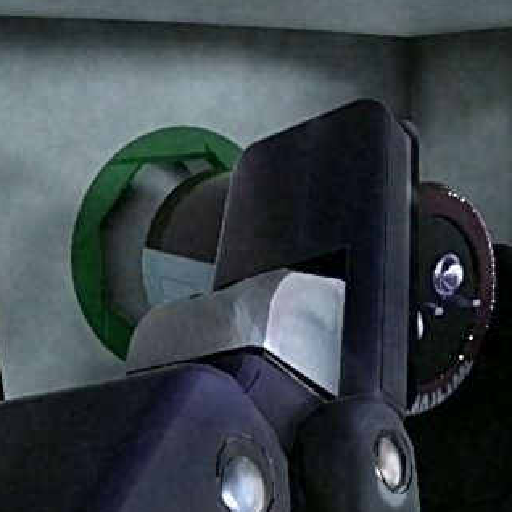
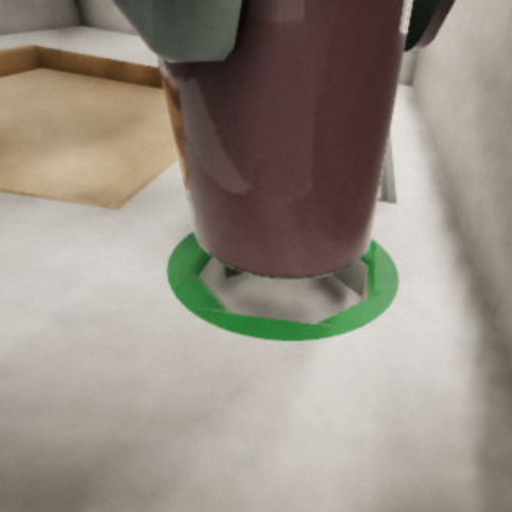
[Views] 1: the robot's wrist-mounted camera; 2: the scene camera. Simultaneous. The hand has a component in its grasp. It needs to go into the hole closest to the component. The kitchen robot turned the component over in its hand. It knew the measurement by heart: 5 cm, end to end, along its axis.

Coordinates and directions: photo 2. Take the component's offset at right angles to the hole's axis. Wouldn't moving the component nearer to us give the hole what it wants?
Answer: No
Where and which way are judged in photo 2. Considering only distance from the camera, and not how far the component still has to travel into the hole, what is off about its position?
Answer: It is too close to the camera
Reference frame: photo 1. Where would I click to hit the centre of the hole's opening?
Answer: [184, 251]
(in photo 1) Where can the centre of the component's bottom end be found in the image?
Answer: [215, 257]
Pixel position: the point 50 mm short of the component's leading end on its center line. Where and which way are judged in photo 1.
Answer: [455, 306]
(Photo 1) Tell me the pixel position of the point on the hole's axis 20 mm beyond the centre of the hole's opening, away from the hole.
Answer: [255, 266]
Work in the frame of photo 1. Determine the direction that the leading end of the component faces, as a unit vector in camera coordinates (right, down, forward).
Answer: [-0.72, -0.02, 0.70]
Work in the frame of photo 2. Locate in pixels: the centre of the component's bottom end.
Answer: [286, 234]
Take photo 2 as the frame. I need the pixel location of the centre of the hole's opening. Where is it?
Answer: [290, 262]
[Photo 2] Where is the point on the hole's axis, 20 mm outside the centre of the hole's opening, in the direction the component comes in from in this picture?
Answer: [290, 153]
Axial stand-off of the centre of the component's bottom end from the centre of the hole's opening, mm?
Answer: 6.9 mm
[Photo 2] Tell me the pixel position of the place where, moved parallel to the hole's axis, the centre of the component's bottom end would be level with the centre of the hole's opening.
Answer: [286, 267]
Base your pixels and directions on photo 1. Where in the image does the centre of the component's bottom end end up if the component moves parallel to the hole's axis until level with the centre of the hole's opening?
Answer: [193, 252]
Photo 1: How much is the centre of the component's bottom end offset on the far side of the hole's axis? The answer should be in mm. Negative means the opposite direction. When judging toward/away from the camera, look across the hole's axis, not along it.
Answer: +1.8
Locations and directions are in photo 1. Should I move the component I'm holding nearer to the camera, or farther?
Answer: I should move it nearer.
